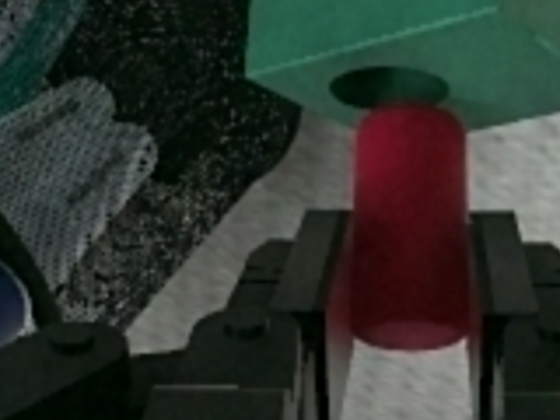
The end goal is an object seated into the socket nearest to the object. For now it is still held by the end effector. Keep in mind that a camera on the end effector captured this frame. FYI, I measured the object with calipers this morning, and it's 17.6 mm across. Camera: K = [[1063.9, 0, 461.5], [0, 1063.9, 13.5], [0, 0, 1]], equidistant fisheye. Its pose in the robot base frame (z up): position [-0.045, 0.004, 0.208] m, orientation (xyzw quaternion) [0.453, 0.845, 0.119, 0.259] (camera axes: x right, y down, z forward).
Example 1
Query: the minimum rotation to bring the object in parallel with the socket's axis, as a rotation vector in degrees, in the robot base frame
[-4, 8, -4]
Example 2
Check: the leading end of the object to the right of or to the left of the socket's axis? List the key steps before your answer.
Leading end at [410, 126], socket at [389, 90]
Gap along the axis ≈ 3.0 mm
Pushed straight in, it lands at [411, 109]
Its miss has a component of 21.9 px to the right
Scale that way ≈ 6.43 px/mm
Offset = 21.9 / 6.43 = 3.4 mm
Answer: right
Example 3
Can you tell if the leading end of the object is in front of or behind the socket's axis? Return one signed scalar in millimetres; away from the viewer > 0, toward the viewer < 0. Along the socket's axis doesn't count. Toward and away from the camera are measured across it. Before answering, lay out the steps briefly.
Leading end at [410, 126], socket at [389, 90]
Gap along the axis ≈ 3.0 mm
Pushed straight in, it lands at [411, 109]
Its miss has a component of 18.7 px away from the viewer
Scale that way ≈ 2.34 px/mm
Offset = 18.7 / 2.34 = 8.0 mm
Answer: 8.0
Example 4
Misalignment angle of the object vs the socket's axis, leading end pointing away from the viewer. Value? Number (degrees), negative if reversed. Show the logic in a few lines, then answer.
If it were straight, the object would be seen about 70° from end-on
It's seen about 61° from end-on
Its rear end leans 70 - 61 = 9° toward the viewer, so its leading end points away from the viewer
Answer: 9
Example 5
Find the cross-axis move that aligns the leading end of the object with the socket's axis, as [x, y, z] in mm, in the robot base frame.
[-5.2, -4.2, 5.6]
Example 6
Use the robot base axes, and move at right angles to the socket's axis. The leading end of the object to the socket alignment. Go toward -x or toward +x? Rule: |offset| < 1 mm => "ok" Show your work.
Move to the right ≈ -3.4 mm, along [-0.41, 0.83, -0.37]
Move away from the viewer ≈ -8.0 mm, along [0.82, 0.17, -0.54]
x: -3.4 × -0.41 + -8.0 × 0.82 = -5.2 mm
Answer: -x
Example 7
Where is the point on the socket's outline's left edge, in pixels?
[328, 89]
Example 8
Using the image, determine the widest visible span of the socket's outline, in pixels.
121 px
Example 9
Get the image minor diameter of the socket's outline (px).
45 px
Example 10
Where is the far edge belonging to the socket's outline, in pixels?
[389, 111]
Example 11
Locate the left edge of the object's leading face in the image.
[355, 126]
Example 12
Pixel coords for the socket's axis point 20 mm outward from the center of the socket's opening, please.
[387, 217]
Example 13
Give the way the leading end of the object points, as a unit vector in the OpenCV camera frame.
[-0.02, -0.81, 0.58]
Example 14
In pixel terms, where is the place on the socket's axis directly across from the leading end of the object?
[389, 108]
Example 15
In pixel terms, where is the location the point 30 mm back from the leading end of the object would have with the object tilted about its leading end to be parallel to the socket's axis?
[409, 314]
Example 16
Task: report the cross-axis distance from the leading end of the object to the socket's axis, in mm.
8.7 mm
